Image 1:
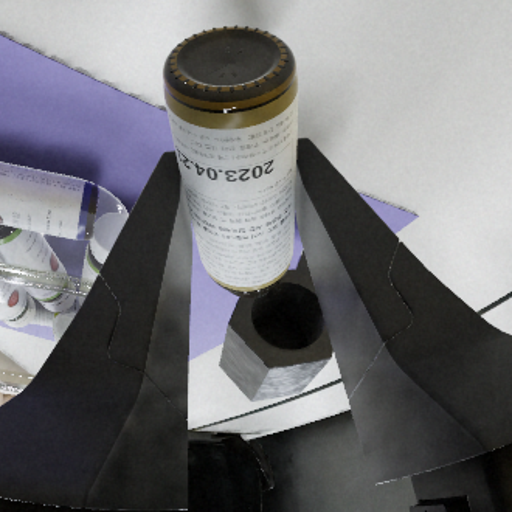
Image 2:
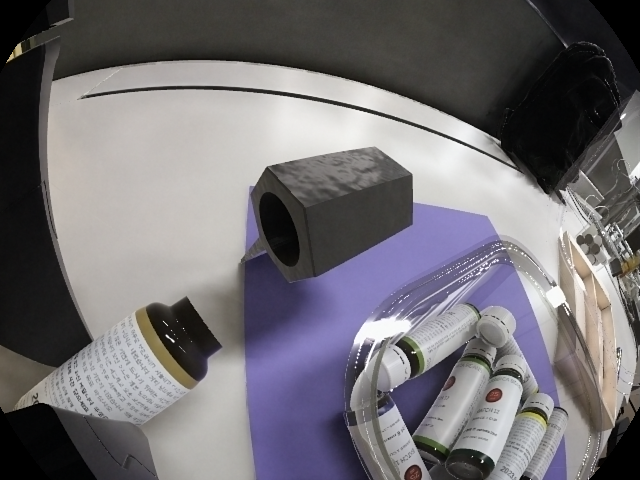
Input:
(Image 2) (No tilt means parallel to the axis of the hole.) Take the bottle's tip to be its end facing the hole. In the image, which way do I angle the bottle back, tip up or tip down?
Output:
Tip down
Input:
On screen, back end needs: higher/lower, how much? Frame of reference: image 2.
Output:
Higher, 10°
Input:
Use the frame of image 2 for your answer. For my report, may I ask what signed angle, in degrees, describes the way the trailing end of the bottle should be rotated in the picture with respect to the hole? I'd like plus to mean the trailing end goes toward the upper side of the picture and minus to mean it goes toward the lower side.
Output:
+10°
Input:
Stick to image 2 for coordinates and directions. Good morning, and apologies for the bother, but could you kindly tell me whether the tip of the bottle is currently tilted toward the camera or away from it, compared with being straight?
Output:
Away
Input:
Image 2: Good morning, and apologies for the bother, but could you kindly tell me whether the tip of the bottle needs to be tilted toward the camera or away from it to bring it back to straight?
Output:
Toward
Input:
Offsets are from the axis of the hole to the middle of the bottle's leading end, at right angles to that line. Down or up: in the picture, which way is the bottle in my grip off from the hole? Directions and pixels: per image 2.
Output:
down
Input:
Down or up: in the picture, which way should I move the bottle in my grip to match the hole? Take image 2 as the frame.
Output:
up
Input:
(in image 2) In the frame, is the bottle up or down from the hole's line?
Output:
It's down from the line in the frame.
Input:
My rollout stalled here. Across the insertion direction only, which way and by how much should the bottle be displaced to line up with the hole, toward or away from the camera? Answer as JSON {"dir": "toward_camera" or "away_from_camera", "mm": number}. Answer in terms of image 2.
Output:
{"dir": "away_from_camera", "mm": 7.7}
